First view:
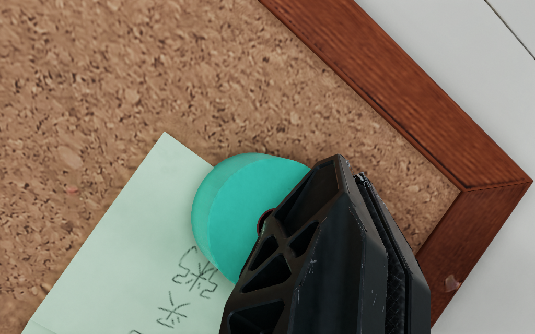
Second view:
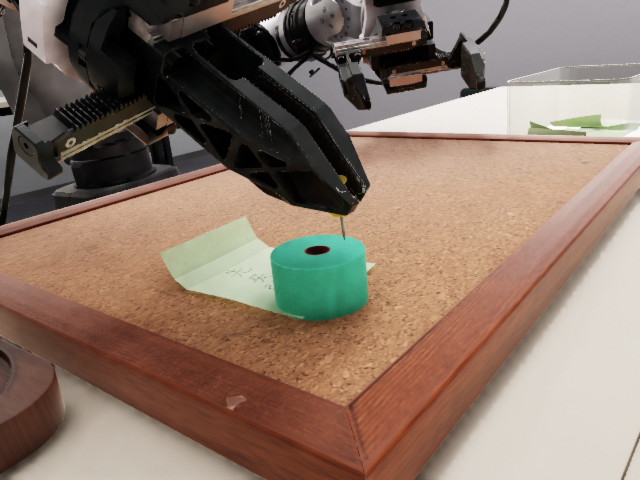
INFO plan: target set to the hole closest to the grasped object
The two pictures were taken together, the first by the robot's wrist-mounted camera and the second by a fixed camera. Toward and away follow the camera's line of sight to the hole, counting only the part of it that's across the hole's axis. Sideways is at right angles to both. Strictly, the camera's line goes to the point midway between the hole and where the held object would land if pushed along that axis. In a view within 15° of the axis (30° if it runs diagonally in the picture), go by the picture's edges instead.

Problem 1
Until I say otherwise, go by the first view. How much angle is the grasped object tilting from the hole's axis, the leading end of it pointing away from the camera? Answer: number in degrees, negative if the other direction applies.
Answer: -10

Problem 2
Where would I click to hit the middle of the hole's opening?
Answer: x=275, y=227

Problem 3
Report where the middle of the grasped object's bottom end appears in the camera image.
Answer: x=287, y=188

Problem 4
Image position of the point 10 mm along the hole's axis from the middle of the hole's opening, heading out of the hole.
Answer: x=290, y=235

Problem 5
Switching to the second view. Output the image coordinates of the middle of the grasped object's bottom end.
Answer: x=344, y=240

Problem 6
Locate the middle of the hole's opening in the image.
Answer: x=317, y=250

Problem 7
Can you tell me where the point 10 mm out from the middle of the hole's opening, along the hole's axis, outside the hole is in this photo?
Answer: x=314, y=223

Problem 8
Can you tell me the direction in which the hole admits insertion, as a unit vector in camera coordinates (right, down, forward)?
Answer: [0.09, 0.94, 0.33]

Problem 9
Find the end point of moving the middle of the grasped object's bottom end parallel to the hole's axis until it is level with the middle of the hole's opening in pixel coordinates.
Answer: x=345, y=249

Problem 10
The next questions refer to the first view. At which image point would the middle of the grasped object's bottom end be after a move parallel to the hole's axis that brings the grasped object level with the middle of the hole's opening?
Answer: x=282, y=186
